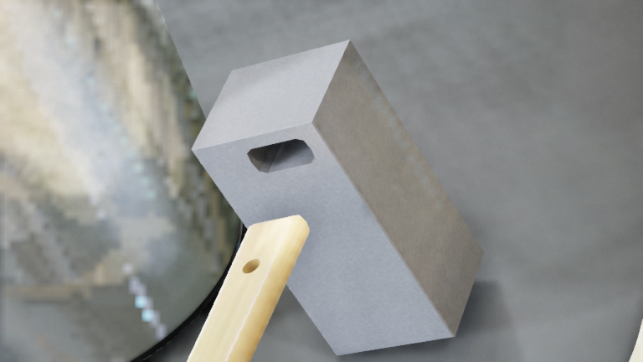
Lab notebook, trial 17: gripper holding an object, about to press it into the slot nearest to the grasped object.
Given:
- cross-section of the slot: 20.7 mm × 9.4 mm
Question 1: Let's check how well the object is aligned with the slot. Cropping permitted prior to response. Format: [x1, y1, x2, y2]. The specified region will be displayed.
[140, 62, 440, 362]
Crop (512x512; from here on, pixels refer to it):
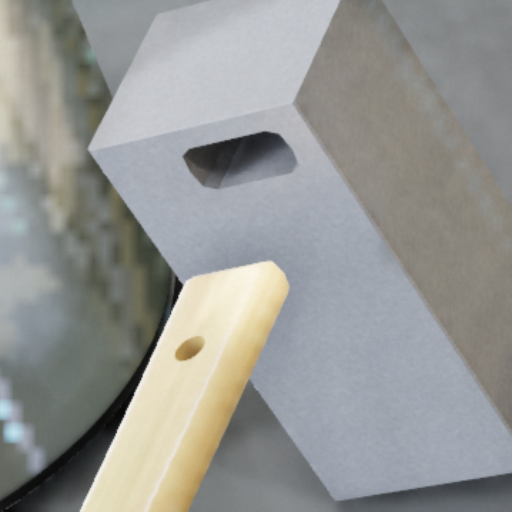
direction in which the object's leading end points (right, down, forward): [0.31, -0.67, 0.68]
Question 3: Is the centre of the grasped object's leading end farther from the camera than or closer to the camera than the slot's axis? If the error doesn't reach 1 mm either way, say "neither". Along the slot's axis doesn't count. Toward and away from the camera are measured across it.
farther
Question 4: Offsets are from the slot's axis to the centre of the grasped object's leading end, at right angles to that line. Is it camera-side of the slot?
No.
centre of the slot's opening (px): (240, 160)
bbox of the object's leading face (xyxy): [191, 256, 290, 299]
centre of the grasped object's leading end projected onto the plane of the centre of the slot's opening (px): (266, 221)
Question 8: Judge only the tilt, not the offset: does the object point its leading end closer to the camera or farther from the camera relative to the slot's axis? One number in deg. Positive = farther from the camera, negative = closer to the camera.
0
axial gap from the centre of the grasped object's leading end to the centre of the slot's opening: 14 mm
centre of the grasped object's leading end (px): (240, 278)
